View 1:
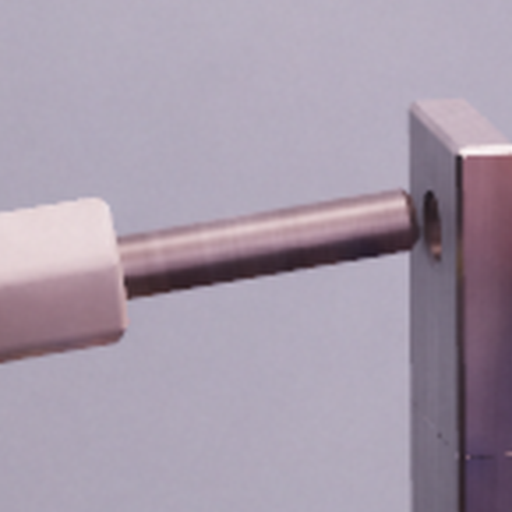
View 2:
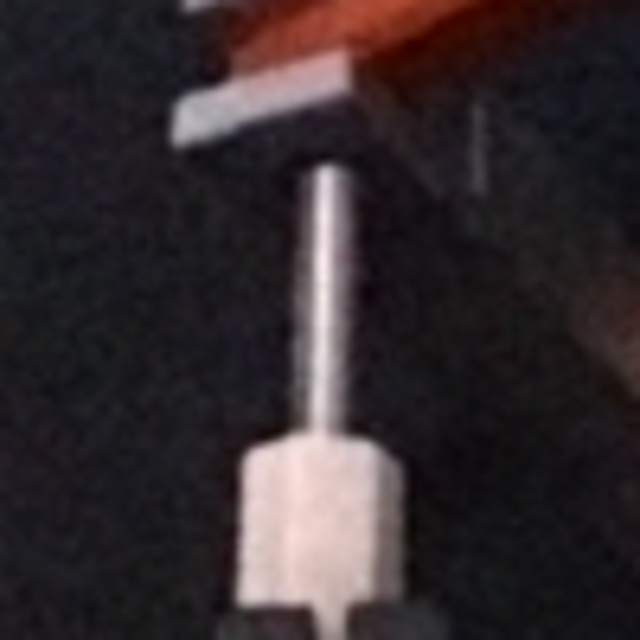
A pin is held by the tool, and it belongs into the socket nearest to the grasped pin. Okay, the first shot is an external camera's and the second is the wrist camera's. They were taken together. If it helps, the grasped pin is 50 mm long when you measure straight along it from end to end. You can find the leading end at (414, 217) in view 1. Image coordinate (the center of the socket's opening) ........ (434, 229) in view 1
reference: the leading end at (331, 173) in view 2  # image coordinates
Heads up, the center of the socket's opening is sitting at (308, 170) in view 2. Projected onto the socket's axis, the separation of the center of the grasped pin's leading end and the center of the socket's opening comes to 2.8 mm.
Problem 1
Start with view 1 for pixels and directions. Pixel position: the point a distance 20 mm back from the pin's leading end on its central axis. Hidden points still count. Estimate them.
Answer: (202, 254)

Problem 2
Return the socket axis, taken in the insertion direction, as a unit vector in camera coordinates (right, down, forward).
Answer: [0.98, -0.06, 0.21]

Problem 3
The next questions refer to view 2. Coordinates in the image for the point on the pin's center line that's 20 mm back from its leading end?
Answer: (326, 371)

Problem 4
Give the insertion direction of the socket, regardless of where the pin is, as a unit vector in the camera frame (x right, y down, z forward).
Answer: [0.03, -0.80, 0.60]

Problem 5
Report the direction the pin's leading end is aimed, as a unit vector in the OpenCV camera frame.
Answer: [0.03, -0.87, 0.49]

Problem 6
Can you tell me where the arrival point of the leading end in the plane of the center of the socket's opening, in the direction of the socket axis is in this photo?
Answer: (332, 149)

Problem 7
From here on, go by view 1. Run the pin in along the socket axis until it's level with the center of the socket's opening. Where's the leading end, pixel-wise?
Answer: (444, 215)

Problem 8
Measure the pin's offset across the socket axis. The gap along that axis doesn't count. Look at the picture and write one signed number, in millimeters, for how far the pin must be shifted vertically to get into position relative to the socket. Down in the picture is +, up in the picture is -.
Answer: +1 mm

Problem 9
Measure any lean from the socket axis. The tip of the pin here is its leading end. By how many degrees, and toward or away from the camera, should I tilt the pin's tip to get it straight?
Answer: 5 degrees, away from the camera.

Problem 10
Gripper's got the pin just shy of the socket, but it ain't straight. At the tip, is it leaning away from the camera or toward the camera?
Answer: Toward

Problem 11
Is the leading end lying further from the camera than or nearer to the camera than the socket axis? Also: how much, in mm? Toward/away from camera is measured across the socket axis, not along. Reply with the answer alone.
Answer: 5 mm nearer

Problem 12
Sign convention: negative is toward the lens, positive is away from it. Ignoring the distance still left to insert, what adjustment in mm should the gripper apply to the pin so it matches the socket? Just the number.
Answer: 5

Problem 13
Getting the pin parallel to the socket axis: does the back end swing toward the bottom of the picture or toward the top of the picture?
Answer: up

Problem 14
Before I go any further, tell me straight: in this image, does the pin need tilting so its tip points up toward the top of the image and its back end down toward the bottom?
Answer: No

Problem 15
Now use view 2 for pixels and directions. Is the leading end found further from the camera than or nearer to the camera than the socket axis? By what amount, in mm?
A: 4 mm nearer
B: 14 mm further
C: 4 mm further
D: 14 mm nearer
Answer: A

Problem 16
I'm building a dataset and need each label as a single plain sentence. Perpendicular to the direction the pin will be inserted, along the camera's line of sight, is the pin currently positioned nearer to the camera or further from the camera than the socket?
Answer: It is positioned nearer to the camera.
